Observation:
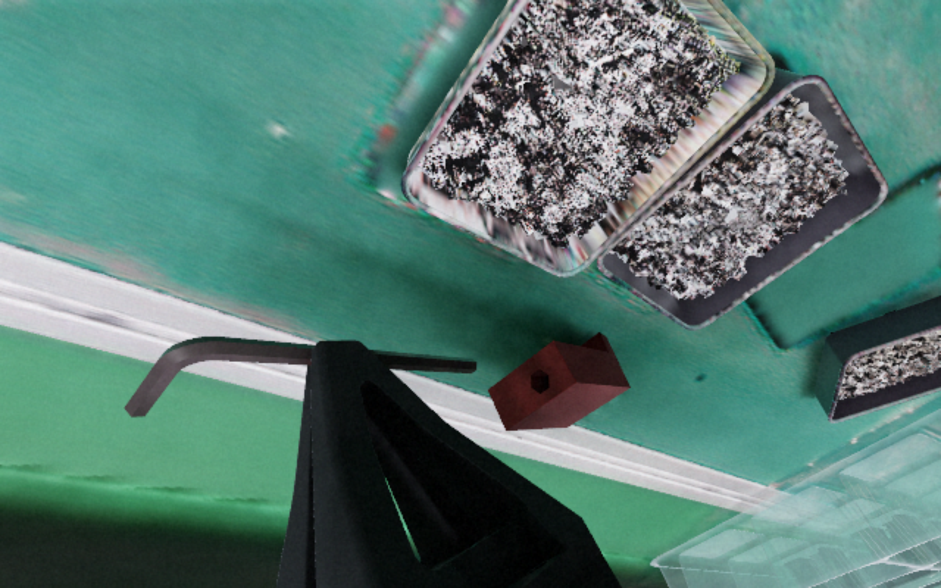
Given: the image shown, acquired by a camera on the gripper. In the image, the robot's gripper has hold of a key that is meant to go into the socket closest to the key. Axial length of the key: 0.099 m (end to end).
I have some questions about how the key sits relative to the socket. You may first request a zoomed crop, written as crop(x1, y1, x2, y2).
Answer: crop(390, 280, 570, 460)
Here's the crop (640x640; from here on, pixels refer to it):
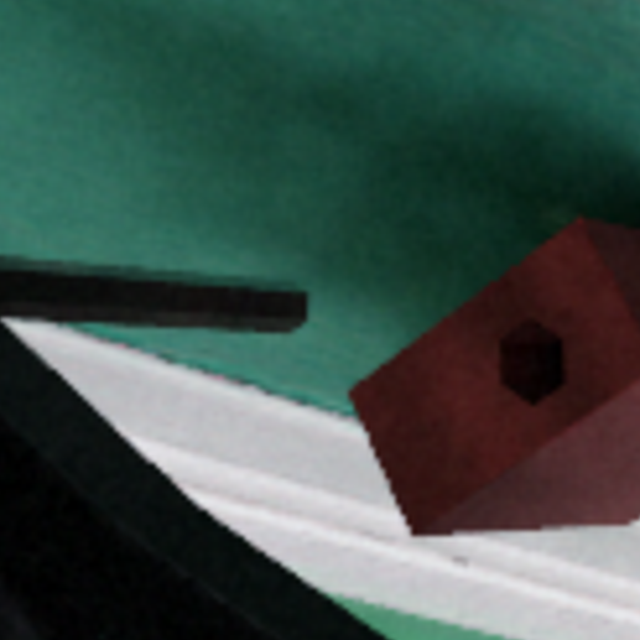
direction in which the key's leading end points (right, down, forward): [0.64, 0.16, 0.76]
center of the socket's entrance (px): (531, 361)
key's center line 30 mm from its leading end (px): (77, 293)
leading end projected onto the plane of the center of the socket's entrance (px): (467, 326)
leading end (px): (290, 307)
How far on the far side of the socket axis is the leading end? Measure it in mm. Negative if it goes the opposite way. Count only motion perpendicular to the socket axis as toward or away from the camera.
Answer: 9.0
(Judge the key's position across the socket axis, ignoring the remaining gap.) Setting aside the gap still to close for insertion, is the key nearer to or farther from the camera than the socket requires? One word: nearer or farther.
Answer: farther
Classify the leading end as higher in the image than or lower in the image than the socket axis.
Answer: higher
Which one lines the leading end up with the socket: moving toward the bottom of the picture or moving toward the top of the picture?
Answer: down
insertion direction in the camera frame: [0.64, 0.18, 0.75]
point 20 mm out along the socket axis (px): (430, 352)
